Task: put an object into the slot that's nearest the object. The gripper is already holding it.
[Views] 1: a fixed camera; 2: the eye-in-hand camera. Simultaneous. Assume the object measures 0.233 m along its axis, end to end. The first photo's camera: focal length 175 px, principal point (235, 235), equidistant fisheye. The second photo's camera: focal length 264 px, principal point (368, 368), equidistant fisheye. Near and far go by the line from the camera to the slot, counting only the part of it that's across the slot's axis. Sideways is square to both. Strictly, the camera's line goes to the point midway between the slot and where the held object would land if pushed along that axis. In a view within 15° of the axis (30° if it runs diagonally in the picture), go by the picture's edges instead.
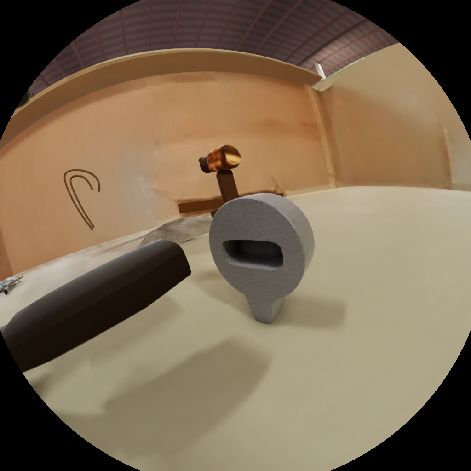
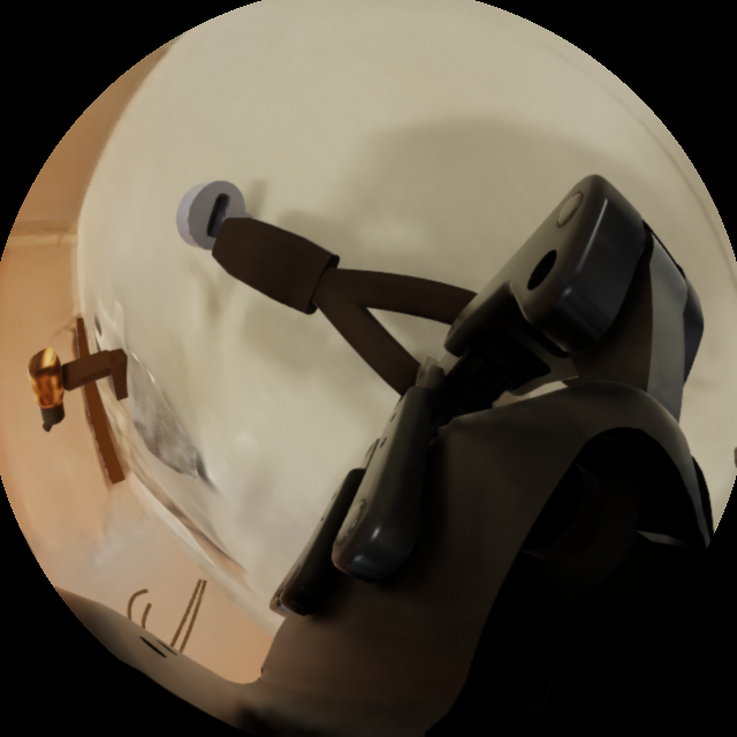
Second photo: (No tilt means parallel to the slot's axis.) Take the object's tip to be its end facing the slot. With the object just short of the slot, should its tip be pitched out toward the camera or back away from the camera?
Back away from the camera
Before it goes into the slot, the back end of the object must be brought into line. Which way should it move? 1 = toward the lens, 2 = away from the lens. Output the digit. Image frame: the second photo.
1
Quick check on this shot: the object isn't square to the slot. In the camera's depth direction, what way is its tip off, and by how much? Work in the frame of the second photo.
Toward the camera, 4°
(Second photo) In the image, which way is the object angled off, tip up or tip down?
Tip up
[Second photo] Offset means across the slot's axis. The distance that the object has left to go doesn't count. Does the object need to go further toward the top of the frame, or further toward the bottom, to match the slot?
Further toward the top
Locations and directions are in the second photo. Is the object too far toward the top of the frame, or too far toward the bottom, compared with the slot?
Too far toward the bottom
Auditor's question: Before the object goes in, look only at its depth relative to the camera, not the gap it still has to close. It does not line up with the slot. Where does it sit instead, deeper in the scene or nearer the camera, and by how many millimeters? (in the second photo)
Nearer the camera, 12 mm
